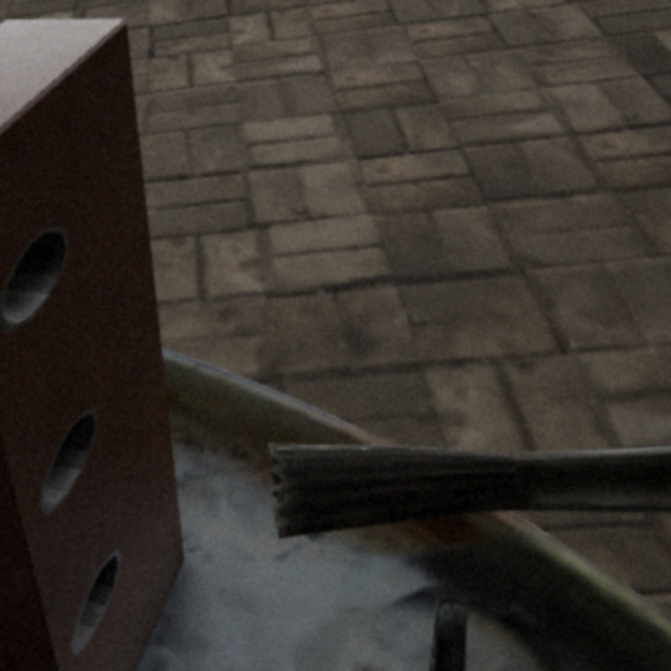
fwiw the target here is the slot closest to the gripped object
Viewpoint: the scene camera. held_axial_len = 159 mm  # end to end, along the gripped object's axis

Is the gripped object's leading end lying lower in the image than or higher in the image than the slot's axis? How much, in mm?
Higher, 0.7 mm
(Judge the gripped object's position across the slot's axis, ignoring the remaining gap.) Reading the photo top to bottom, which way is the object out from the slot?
Toward the top
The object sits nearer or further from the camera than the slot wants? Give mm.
Nearer, 3.1 mm.
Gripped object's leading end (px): (267, 488)
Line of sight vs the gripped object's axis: 87°
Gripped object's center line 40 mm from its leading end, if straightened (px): (599, 547)
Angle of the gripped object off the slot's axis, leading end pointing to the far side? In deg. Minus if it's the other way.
-8
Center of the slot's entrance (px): (70, 458)
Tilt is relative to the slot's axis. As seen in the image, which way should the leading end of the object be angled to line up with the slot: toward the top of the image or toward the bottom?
top
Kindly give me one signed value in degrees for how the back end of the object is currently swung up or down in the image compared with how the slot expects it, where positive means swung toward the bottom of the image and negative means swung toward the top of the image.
-10°
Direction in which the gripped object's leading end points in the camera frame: [-0.98, 0.03, 0.21]
